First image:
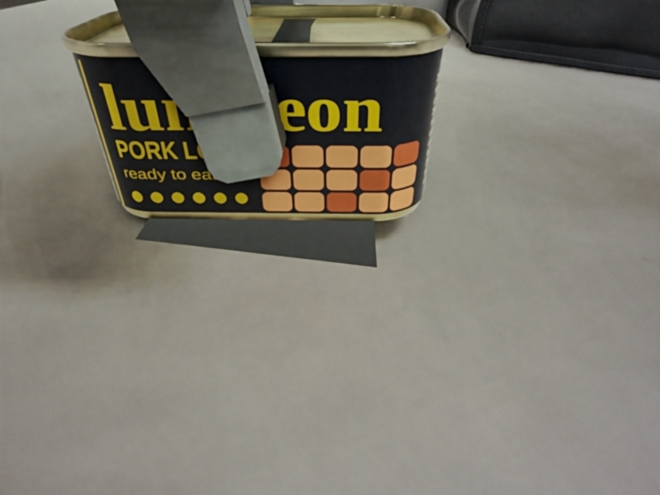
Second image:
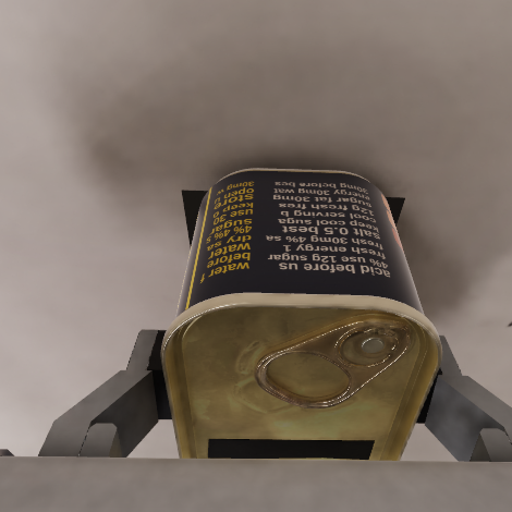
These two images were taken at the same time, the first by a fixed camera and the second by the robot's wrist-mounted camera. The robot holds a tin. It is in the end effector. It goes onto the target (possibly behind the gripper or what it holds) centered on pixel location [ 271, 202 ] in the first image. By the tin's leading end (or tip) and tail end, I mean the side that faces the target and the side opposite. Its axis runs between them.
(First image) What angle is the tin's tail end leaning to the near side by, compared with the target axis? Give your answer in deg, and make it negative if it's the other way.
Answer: -1
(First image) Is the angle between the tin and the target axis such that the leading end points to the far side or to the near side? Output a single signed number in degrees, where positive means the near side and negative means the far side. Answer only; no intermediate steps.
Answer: +1
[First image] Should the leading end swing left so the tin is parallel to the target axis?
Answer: Yes
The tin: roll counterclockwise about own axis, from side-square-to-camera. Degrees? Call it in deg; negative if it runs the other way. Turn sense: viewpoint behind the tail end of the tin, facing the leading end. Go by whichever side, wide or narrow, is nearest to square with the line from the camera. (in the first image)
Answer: -9
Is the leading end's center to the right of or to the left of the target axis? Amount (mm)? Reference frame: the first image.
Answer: 1 mm right
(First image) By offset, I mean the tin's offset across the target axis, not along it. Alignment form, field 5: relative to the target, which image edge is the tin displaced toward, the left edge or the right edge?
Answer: Right edge
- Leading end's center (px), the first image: [275, 184]
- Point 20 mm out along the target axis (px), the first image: [275, 148]
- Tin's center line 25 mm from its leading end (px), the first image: [269, 111]
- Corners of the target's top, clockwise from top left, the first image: [191, 152], [372, 176], [378, 270], [133, 239]
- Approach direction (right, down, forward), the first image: [-0.13, 0.81, 0.57]
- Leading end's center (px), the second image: [287, 293]
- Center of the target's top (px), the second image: [286, 274]
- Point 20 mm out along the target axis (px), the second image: [287, 326]
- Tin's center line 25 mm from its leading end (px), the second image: [289, 358]
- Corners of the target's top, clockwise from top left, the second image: [180, 188], [406, 196], [361, 334], [199, 330]
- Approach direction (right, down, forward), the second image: [0.00, -0.76, 0.65]
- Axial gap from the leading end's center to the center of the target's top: 7 mm
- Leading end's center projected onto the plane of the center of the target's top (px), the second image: [287, 275]
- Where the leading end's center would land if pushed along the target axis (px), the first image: [274, 202]
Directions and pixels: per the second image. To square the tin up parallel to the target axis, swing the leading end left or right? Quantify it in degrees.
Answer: 1 degree right
